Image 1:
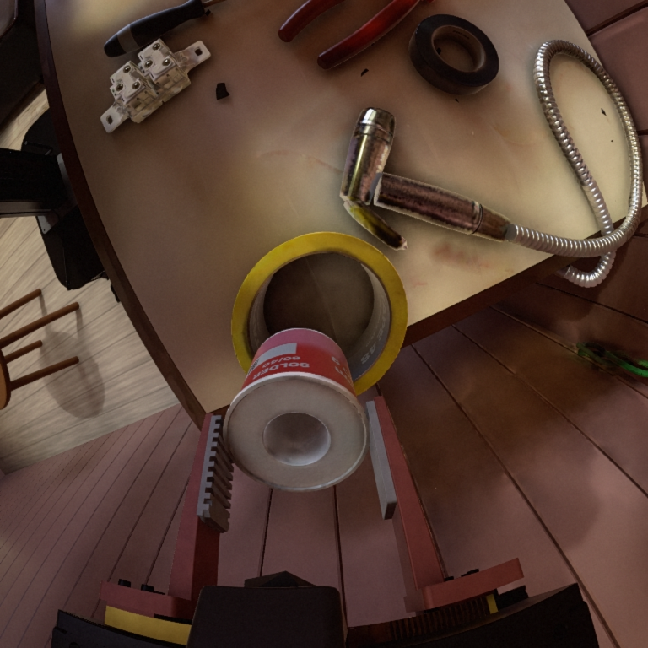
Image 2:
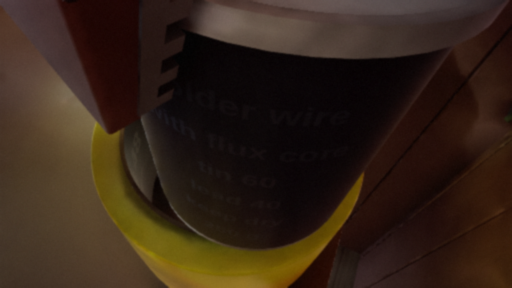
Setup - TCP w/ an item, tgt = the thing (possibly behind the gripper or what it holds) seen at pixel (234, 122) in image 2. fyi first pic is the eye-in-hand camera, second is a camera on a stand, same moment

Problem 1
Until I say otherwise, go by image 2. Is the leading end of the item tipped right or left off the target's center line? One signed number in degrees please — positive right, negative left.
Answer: -1

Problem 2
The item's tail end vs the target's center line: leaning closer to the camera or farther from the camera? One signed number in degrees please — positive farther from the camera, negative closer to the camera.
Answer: 1

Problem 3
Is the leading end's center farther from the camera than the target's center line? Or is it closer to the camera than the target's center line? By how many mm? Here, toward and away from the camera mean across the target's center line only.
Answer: 23.4 mm closer
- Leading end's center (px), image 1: (299, 374)
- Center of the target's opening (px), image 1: (319, 327)
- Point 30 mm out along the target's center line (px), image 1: (320, 347)
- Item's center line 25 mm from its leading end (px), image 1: (298, 397)
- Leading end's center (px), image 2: (253, 159)
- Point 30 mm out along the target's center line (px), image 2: (236, 53)
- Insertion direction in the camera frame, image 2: [-0.08, 0.60, 0.80]
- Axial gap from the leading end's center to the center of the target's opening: 11.9 mm
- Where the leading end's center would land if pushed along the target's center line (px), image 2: (250, 180)
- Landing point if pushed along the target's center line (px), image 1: (300, 365)

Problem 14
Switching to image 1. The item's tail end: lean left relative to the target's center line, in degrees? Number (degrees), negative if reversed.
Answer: -1

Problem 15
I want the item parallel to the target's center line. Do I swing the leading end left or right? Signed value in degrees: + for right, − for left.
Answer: 1

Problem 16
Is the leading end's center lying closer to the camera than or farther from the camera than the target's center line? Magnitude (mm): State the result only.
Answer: 22.6 mm farther

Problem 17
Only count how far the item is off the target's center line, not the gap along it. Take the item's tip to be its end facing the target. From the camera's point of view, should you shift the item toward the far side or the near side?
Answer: The near side
